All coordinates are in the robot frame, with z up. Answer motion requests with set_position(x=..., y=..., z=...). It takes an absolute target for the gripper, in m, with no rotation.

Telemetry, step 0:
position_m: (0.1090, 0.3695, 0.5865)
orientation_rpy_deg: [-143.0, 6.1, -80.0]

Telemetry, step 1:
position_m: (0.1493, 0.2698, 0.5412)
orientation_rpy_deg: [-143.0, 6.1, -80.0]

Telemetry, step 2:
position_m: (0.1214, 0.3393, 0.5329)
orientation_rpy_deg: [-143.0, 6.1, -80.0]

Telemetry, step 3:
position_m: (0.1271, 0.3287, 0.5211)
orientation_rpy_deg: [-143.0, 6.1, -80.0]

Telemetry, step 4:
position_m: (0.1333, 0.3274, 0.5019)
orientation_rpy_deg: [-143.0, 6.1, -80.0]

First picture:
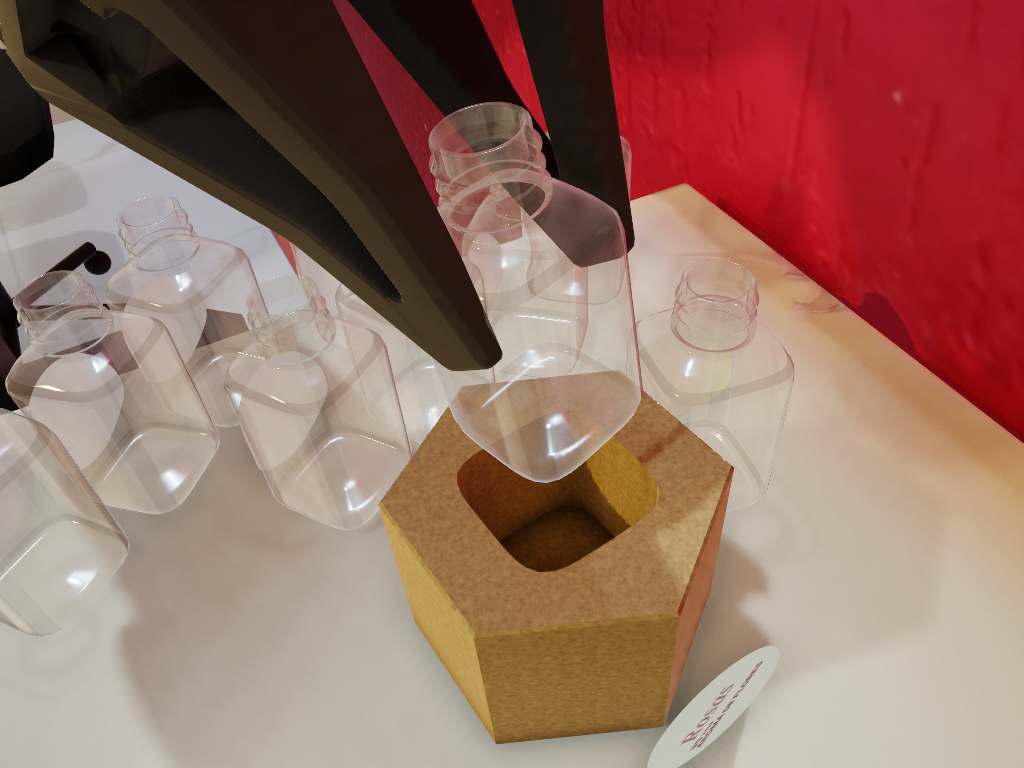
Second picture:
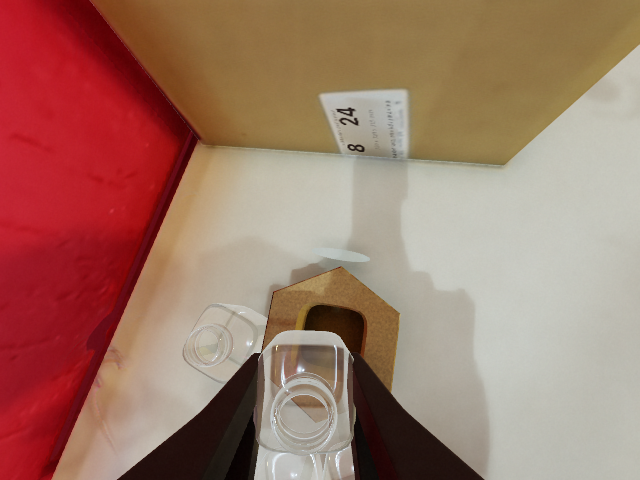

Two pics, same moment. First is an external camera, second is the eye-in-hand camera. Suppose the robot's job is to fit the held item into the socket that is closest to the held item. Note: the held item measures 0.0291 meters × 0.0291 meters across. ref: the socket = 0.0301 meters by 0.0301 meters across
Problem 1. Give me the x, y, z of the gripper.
(0.1333, 0.3274, 0.5019)
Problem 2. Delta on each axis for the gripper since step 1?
(-0.0160, 0.0576, -0.0393)
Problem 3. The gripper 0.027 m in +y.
set_position(x=0.1333, y=0.3544, z=0.5019)
